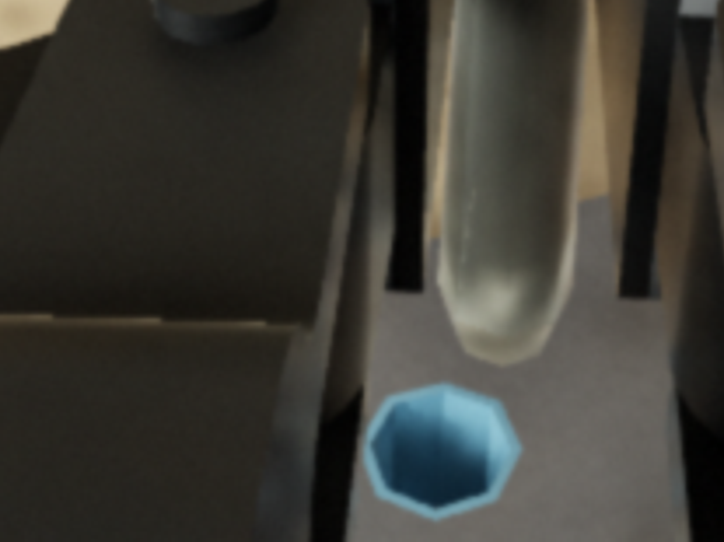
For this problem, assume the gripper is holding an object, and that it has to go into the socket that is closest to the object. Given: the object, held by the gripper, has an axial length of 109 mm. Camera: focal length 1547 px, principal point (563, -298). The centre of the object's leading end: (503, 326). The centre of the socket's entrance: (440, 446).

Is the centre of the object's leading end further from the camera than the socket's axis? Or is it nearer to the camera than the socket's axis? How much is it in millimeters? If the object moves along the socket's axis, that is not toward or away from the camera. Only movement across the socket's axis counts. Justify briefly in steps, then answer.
Leading end at (503, 326), socket at (440, 446)
Gap along the axis ≈ 8.6 mm
Pushed straight in, it lands at (497, 403)
Its miss has a component of 45.4 px further from the camera
Scale that way ≈ 10.38 px/mm
Offset = 45.4 / 10.38 = 4.4 mm
Answer: Further, 4.4 mm
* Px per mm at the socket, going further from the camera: 10.7
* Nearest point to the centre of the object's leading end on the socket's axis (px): (444, 367)
